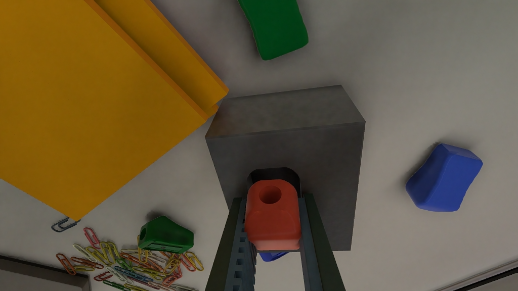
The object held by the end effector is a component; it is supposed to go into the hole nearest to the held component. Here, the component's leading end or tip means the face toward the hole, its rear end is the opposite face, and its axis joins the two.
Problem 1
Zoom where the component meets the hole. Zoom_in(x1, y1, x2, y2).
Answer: zoom_in(200, 130, 340, 270)
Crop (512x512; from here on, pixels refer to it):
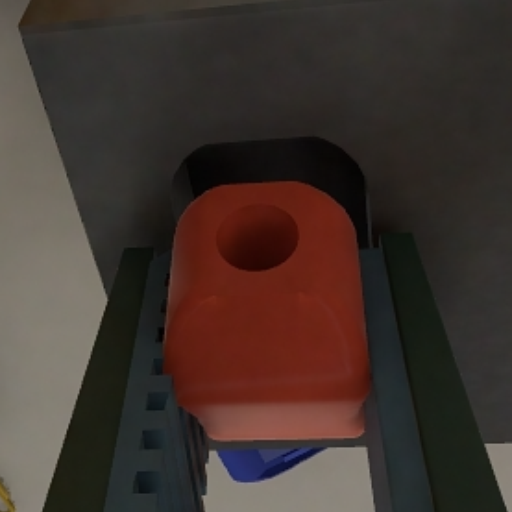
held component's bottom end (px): [272, 283]
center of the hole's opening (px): [278, 262]
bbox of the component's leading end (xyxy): [176, 180, 360, 365]
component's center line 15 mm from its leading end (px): [274, 408]
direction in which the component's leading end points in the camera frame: [0.04, -0.64, 0.76]
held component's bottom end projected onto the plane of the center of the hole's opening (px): [273, 264]
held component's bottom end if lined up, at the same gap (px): [278, 280]
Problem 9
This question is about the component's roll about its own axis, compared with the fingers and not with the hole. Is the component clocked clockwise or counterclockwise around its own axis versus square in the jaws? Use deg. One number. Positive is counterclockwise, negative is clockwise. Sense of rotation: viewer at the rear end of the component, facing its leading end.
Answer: 1
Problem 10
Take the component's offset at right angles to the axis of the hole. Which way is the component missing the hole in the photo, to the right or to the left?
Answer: It's missing it to the left.
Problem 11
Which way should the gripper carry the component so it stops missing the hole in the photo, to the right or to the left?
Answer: It should carry it to the right.
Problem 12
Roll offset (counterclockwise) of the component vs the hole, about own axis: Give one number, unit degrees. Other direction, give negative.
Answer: -1
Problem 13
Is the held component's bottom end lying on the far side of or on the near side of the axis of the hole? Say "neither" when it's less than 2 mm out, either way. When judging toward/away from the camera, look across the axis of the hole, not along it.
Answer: neither
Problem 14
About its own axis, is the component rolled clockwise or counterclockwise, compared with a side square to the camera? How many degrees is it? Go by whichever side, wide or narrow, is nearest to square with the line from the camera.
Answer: counterclockwise, 5°
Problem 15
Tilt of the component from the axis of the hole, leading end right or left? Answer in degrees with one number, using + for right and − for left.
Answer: -1
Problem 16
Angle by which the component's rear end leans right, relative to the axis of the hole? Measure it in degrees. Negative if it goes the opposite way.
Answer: 1
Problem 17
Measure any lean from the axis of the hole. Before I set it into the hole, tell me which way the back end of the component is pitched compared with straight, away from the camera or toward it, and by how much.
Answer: Away from the camera by 6°
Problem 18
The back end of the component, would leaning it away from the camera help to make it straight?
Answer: No
